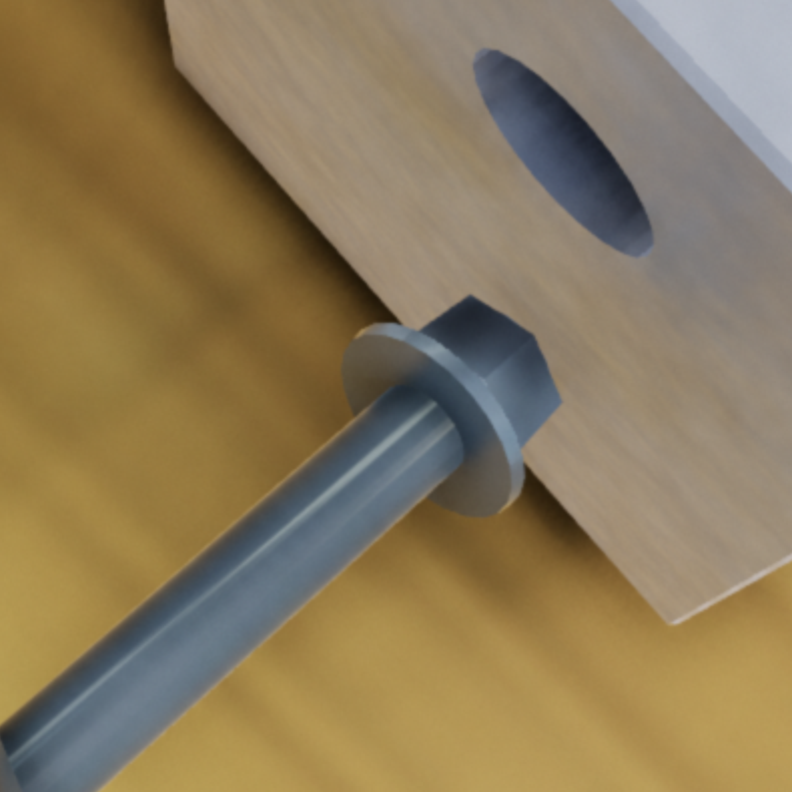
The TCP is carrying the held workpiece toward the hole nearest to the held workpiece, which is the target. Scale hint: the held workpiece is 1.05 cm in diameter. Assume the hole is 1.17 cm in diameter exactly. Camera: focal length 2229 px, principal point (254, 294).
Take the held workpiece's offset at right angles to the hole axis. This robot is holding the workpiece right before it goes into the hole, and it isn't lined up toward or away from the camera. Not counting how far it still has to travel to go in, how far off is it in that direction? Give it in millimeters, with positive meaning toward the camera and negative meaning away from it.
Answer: -8.5 mm

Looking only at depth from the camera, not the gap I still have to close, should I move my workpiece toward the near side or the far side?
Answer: Toward the near side.

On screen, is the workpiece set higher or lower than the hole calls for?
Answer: lower

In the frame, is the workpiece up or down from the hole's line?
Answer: It's down from the line in the frame.

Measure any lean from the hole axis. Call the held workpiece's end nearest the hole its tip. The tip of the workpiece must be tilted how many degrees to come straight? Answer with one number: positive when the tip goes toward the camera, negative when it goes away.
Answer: +19.9°
